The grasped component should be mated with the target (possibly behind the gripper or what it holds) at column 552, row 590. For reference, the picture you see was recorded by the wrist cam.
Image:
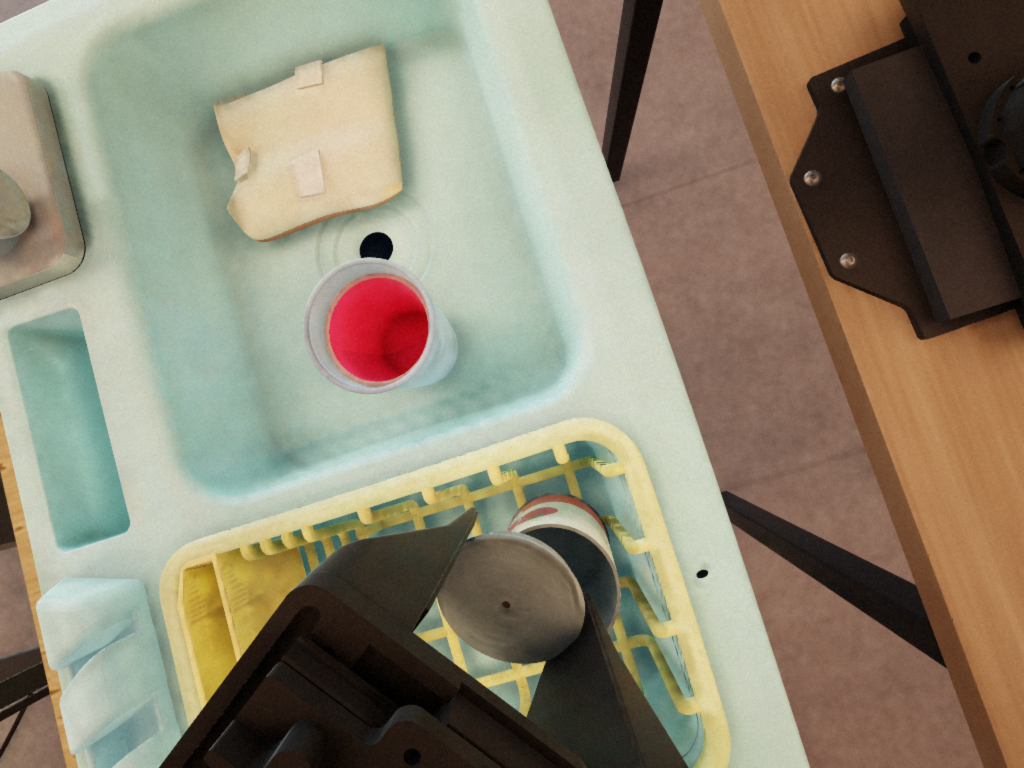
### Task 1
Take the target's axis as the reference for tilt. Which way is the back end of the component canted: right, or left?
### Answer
It's canted left.

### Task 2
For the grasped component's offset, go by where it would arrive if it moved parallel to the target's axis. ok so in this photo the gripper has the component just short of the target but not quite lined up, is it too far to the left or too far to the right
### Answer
too far to the left

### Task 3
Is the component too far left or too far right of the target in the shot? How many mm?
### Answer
Left, 12.9 mm

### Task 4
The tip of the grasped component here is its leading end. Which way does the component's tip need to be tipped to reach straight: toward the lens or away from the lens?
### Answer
Away from the lens, by 21°.

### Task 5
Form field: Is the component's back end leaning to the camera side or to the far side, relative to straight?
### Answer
The back end leans 21° to the far side.

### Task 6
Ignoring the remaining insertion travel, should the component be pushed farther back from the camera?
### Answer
Yes.

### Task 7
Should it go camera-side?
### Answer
No.
